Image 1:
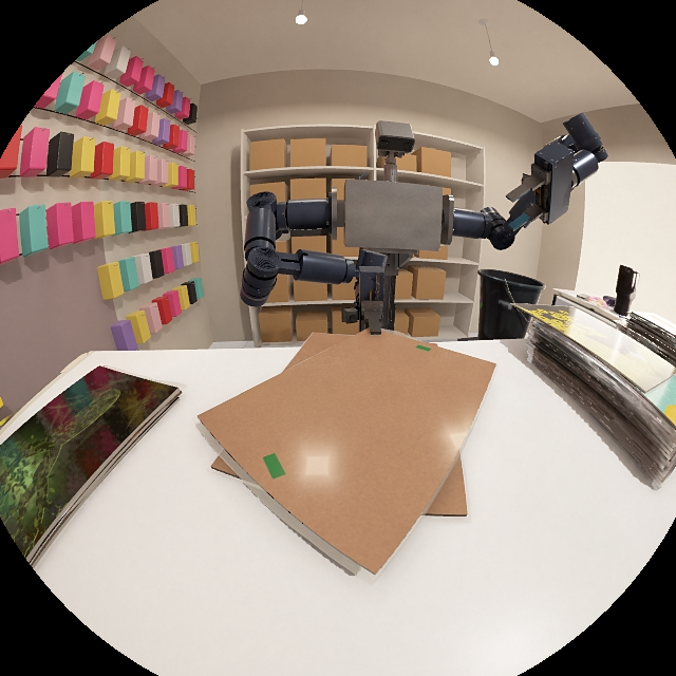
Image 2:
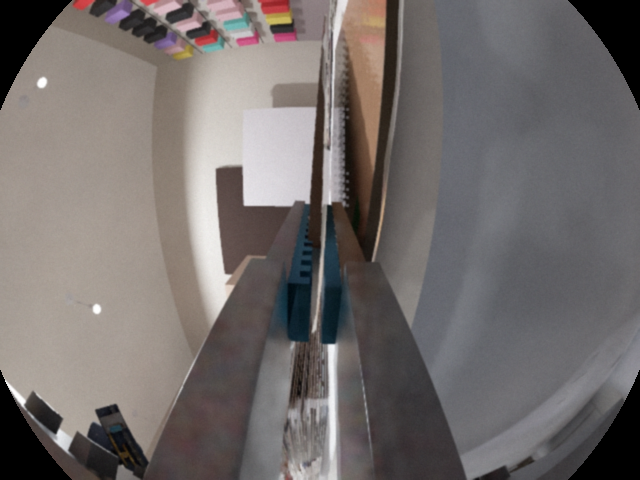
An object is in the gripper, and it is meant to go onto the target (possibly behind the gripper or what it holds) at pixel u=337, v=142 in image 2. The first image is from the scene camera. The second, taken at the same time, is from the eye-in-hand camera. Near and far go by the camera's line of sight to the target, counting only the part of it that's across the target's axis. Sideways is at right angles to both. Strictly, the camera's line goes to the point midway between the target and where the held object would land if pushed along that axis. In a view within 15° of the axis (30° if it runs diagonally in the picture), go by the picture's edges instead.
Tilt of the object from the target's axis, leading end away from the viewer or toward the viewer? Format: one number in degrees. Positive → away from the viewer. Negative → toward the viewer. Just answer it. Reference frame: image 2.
0.7
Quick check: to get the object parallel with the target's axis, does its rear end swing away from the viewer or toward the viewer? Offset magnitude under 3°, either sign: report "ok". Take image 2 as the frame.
ok
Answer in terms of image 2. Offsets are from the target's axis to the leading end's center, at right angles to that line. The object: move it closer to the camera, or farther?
Closer
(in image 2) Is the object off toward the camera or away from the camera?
away from the camera
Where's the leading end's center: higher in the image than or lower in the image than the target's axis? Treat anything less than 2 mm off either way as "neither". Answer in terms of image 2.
Lower
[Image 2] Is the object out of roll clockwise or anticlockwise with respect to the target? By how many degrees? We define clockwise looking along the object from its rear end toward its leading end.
Clockwise, 27.4°
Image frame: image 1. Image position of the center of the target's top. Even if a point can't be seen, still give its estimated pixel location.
[360, 389]
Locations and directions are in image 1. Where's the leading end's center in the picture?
[375, 392]
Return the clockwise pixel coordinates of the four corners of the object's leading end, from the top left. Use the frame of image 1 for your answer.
[194, 418], [373, 326], [499, 363], [372, 582]
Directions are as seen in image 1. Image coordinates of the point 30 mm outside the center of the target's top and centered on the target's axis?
[361, 366]
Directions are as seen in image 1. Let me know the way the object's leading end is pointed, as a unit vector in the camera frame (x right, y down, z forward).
[0.02, 0.91, 0.40]
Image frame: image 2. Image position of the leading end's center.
[323, 156]
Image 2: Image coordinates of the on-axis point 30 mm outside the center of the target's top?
[300, 141]
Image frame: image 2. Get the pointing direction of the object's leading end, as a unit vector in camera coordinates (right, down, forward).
[1.00, 0.04, 0.01]
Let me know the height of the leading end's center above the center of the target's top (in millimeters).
11.7 mm
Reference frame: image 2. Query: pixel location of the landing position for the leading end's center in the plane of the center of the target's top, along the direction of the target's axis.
[335, 156]
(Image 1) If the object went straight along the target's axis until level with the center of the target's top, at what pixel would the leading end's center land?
[374, 401]
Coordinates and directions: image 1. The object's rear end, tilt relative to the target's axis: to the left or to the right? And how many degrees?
Left, 0.9°
